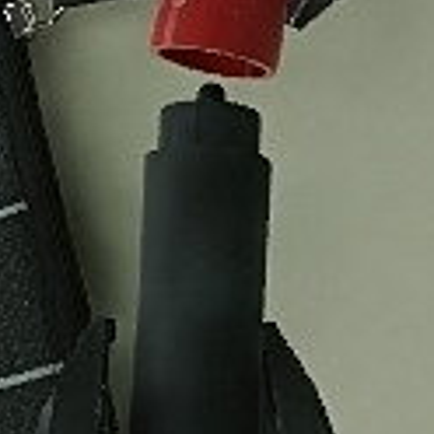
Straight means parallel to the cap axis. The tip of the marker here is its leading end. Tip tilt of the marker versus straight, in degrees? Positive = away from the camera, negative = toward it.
+10°

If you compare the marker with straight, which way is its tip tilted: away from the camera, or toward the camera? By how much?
Away from the camera, 10 degrees

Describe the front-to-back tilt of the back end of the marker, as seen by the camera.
Leaning toward the camera

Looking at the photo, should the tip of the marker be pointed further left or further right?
It should be pointed further right.

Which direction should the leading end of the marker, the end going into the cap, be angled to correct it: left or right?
right

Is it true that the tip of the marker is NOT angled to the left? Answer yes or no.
no
